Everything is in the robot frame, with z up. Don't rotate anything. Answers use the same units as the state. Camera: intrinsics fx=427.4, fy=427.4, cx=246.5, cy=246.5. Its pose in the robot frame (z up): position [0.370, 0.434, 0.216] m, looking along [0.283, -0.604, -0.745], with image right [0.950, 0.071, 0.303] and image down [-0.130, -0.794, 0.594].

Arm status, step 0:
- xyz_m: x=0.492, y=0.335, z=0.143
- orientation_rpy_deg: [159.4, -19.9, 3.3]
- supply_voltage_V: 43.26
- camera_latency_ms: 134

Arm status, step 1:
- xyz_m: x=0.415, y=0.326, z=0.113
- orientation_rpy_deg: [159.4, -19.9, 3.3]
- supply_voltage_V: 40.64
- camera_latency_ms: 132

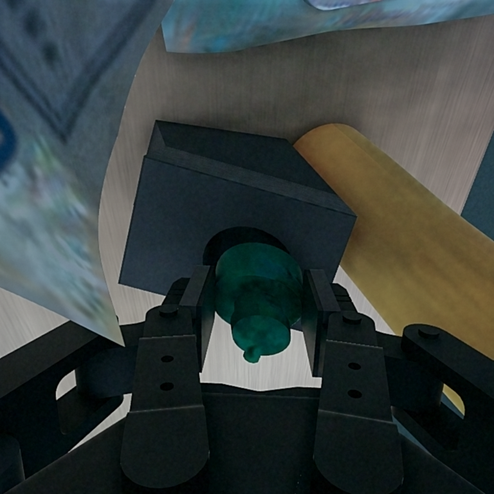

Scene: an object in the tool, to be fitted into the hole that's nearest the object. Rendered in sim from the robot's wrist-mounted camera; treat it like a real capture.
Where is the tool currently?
x=0.415, y=0.326, z=0.113
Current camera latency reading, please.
132 ms
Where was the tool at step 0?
x=0.492, y=0.335, z=0.143
